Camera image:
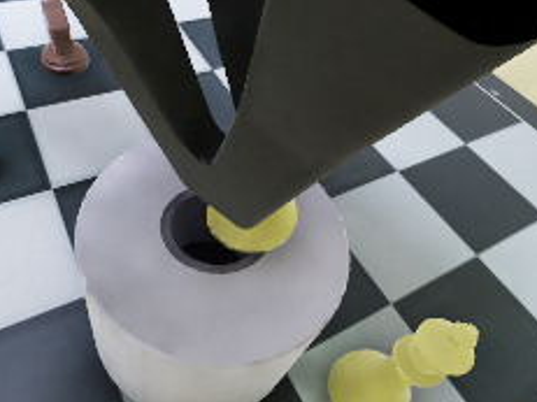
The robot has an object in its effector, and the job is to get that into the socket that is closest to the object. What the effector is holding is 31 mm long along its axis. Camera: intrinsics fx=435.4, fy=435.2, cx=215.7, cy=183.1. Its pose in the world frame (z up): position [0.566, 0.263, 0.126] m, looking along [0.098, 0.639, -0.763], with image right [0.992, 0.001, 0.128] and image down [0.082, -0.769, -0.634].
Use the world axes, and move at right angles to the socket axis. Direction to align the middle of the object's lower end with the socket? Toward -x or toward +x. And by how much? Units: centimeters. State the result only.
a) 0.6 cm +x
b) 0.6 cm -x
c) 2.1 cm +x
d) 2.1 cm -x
b

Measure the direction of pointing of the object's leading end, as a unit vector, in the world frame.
[0.10, 0.07, -0.99]

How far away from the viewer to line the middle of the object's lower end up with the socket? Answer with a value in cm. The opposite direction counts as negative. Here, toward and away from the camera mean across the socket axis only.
-0.3

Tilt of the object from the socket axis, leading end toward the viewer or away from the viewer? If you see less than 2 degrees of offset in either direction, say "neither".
away

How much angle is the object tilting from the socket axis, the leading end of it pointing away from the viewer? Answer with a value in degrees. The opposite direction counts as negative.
5

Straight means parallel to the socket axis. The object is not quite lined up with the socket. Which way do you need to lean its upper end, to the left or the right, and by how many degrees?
To the right, 4°

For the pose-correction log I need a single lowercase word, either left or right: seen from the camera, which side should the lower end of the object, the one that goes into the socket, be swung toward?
left

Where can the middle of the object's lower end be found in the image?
[250, 217]

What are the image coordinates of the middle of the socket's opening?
[216, 225]

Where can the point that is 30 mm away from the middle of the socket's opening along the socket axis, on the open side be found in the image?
[245, 103]

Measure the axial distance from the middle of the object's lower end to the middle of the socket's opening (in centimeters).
0.1
